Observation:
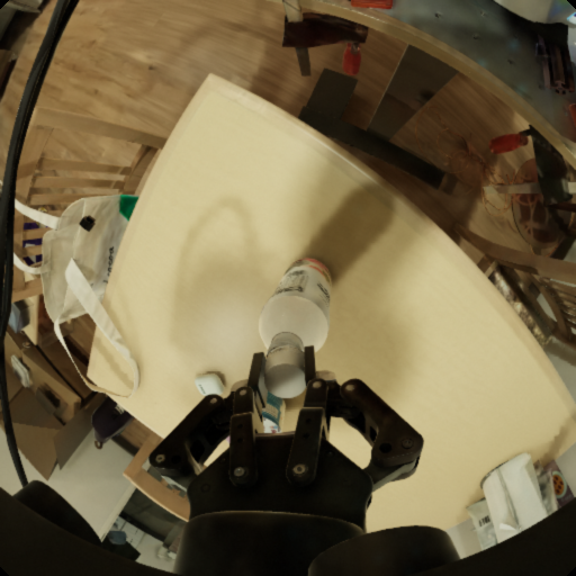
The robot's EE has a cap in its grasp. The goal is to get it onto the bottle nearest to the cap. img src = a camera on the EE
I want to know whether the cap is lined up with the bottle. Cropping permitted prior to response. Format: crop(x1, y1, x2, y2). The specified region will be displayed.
crop(250, 300, 370, 420)
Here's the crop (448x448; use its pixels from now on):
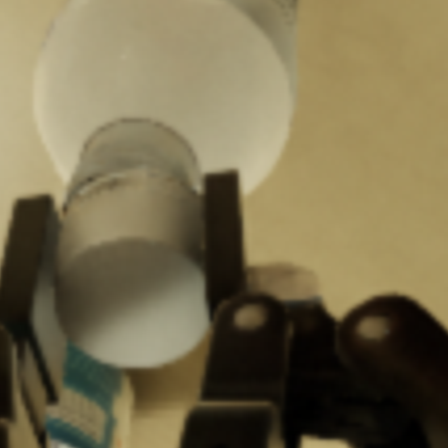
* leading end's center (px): [140, 240]
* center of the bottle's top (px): [122, 225]
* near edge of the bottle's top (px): [137, 175]
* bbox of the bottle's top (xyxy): [61, 172, 183, 275]
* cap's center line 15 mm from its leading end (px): [135, 281]
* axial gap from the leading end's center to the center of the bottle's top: 0.34 cm
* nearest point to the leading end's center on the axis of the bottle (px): [119, 235]
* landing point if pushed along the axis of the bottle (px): [142, 230]
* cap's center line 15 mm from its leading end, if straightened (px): [127, 285]

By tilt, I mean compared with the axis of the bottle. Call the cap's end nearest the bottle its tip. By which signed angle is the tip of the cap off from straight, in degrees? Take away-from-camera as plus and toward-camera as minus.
+5°

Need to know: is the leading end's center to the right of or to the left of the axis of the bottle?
right

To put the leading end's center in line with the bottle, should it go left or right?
left
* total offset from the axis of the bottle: 0.43 cm
